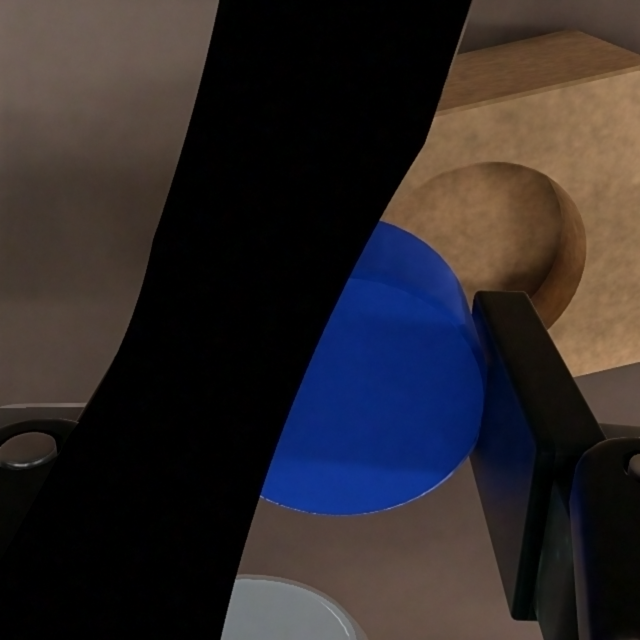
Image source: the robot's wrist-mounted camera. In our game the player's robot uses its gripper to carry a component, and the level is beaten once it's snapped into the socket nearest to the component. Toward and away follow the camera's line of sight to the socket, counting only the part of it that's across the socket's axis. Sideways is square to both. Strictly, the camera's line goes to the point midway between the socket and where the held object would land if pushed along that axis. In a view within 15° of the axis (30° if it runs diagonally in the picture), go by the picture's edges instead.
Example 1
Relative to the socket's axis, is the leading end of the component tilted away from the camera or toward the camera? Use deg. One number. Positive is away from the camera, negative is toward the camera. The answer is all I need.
5.3
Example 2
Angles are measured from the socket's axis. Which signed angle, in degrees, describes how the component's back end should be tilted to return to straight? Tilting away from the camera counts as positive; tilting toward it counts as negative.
+5.3°
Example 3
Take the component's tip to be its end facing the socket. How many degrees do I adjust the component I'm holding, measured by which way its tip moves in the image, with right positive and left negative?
-7.5°
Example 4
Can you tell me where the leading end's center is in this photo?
(338, 338)
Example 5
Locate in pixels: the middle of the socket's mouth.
(475, 272)
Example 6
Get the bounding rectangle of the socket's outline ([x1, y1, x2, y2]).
[362, 161, 586, 367]
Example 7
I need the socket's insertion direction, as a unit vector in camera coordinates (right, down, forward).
[-0.12, -0.51, 0.85]
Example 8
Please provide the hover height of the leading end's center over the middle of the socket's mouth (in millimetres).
17.6 mm
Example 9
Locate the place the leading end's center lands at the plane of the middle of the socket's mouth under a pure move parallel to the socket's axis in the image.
(323, 282)
